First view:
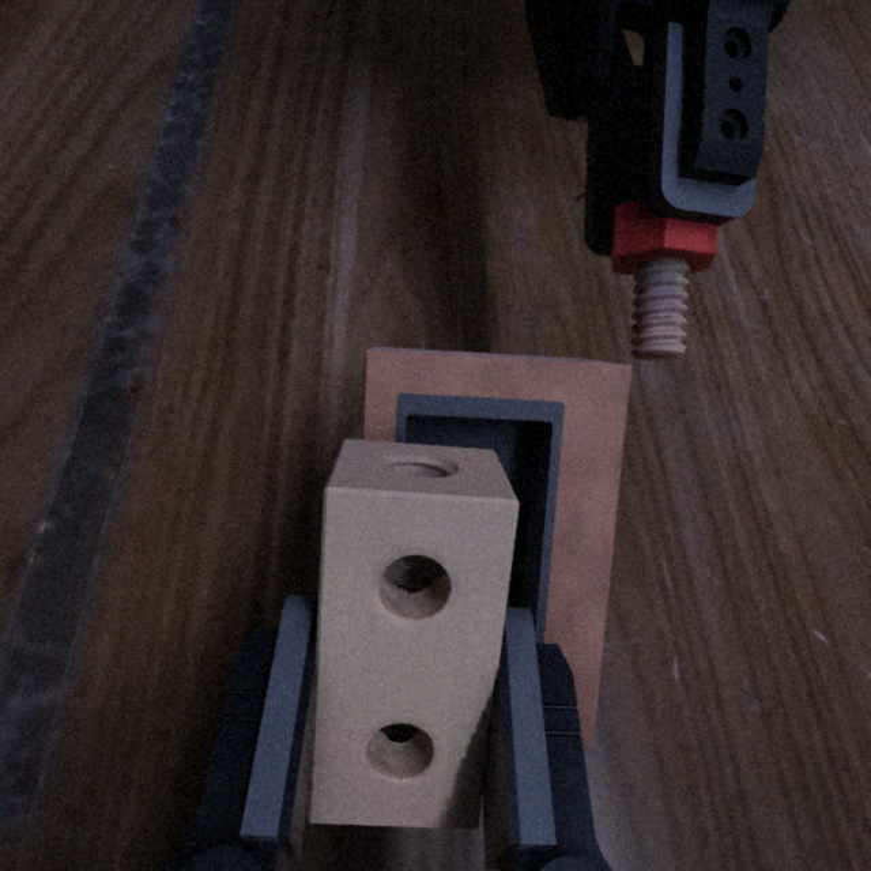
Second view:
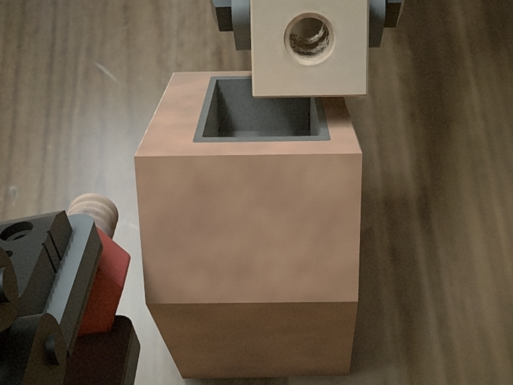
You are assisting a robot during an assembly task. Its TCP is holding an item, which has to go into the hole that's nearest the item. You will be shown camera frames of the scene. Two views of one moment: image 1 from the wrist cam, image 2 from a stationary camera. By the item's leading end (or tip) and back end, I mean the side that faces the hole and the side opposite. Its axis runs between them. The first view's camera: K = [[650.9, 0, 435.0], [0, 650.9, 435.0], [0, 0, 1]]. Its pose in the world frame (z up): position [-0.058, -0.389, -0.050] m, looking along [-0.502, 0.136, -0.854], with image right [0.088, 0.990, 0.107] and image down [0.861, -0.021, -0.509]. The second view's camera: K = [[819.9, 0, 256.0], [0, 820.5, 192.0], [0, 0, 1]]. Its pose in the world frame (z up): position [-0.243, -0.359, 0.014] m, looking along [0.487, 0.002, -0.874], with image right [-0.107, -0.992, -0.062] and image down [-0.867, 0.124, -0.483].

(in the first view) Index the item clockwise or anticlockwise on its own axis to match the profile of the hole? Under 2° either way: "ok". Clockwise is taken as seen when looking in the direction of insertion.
ok

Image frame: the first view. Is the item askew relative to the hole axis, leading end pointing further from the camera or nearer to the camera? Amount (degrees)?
Nearer, 5°

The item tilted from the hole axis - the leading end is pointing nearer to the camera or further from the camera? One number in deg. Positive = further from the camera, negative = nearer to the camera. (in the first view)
-5

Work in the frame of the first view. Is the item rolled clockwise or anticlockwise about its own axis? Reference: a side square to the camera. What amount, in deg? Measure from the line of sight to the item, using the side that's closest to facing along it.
Clockwise, 4°

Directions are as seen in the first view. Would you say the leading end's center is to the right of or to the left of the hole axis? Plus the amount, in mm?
Left, 14 mm

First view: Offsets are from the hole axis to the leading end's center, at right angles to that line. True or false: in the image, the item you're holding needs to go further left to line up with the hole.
False

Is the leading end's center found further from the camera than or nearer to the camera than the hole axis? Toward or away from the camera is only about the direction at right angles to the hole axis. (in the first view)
Further

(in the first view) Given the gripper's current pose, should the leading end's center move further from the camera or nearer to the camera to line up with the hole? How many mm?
Nearer, 1 mm
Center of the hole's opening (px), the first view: (470, 561)
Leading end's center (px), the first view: (407, 587)
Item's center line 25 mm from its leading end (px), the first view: (407, 656)
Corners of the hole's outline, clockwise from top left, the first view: (406, 414), (553, 421), (529, 698), (392, 694)
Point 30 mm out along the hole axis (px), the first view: (487, 622)
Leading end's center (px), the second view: (308, 80)
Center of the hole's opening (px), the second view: (262, 104)
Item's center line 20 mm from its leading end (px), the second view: (307, 10)
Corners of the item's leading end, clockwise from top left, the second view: (261, 67), (351, 65), (368, 96), (252, 98)
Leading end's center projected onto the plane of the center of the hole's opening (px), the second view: (307, 99)
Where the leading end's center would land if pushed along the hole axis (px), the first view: (407, 576)

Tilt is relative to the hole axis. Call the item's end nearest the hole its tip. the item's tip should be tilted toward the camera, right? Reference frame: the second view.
no
